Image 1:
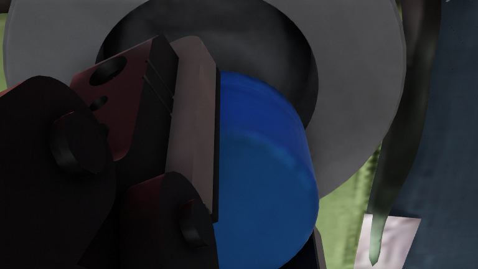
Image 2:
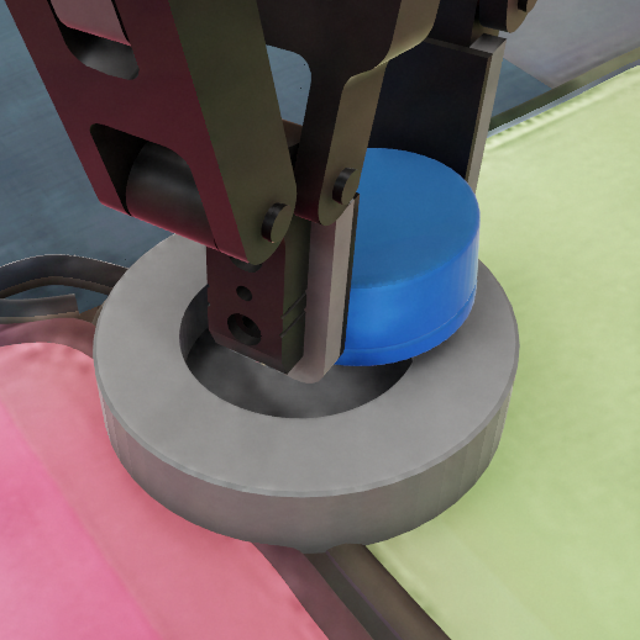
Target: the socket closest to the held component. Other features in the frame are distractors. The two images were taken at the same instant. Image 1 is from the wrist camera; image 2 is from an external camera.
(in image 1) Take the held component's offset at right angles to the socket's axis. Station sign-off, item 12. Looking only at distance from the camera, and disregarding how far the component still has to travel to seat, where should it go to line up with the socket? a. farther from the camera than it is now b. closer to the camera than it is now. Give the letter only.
b

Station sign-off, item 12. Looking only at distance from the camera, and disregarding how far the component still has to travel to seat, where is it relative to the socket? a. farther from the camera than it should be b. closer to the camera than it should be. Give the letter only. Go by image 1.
a

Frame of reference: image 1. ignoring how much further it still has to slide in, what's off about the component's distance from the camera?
it's too far

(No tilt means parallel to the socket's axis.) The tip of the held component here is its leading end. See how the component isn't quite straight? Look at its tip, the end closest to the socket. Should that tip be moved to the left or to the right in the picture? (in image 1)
Right
